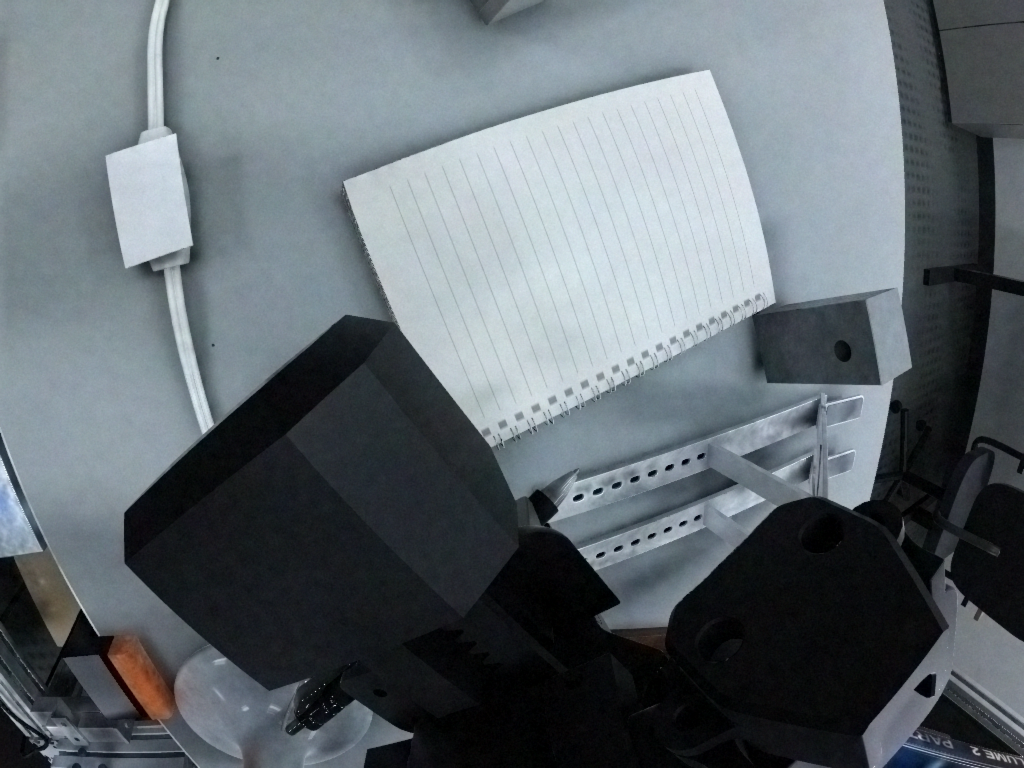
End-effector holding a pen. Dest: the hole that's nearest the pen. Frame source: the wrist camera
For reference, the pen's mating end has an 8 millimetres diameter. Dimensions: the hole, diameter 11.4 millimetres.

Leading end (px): [579, 468]
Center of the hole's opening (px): [842, 351]
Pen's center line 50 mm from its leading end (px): [480, 565]
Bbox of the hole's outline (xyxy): [834, 340, 851, 362]
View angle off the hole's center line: 40°
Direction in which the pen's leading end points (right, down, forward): [0.71, -0.64, 0.28]
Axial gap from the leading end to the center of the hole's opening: 154 mm
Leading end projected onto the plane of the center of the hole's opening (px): [844, 355]
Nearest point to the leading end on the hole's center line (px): [577, 462]
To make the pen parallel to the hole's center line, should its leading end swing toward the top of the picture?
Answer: No
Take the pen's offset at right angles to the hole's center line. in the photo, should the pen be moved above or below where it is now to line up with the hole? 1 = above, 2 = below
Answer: 1
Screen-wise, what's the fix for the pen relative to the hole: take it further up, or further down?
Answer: Take it further up on the screen.
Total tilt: 24°
